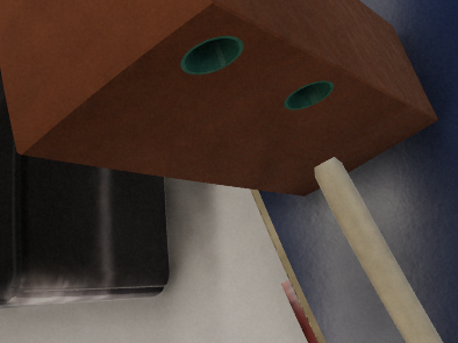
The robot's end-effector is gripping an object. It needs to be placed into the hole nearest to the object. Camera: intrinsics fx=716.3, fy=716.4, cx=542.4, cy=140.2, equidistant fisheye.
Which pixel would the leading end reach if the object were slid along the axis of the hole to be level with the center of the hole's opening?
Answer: (293, 88)
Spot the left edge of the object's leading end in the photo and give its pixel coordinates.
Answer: (310, 169)
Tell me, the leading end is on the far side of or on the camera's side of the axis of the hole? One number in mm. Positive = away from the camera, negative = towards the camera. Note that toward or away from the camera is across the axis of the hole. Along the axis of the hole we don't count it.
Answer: -4.8
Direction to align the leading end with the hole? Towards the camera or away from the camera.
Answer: Away
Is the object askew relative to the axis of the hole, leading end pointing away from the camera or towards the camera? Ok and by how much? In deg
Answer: 17° towards
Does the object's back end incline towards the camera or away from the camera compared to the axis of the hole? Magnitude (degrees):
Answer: 17° away
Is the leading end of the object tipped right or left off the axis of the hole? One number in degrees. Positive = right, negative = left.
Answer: -4
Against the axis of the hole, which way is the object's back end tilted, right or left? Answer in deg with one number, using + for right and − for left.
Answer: 4
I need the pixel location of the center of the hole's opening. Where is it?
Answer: (309, 95)
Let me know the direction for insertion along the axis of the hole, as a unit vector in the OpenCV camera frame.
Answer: [-0.46, -0.87, 0.20]
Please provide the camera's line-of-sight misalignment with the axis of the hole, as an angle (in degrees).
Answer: 67
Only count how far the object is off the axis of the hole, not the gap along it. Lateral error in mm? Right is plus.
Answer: -1.8 mm
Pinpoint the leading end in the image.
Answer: (324, 162)
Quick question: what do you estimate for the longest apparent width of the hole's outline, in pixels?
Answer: 48
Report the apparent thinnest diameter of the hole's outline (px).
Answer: 19
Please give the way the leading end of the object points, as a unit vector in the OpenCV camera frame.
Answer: [-0.45, -0.89, -0.11]
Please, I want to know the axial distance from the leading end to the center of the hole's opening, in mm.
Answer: 12.3
